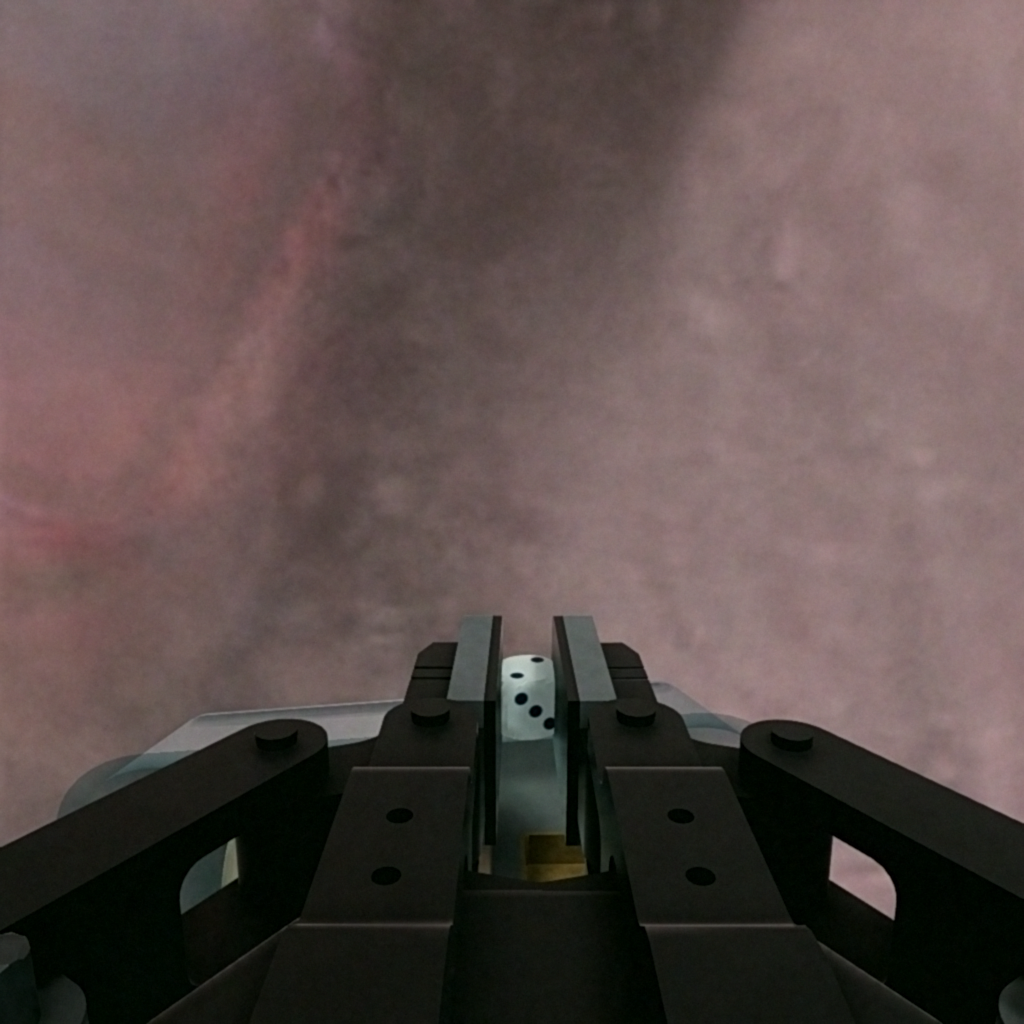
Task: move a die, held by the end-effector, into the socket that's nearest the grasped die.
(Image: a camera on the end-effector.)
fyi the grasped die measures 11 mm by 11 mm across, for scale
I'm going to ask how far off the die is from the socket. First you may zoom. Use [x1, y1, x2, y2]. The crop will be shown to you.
[350, 550, 700, 900]
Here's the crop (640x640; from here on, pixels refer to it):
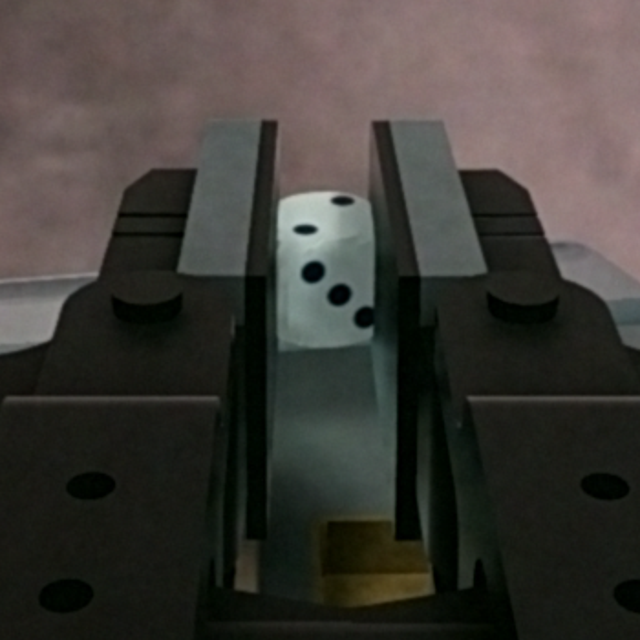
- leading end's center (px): (323, 320)
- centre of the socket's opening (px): (405, 571)
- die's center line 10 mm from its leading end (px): (324, 224)
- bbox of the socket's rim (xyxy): [318, 519, 501, 629]
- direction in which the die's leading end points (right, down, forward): [0.00, 0.96, 0.27]
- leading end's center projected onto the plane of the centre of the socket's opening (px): (320, 570)
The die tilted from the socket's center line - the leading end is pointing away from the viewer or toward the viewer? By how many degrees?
0.4° toward
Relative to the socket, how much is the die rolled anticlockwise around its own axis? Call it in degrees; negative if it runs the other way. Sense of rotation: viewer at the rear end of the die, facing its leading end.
12.4
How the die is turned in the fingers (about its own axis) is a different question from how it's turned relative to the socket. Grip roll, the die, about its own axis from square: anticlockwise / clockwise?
anticlockwise
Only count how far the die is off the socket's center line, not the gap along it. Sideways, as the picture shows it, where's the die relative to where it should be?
Too far left
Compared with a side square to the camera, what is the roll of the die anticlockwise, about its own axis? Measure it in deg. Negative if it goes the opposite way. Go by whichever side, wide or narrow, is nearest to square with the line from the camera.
15.1
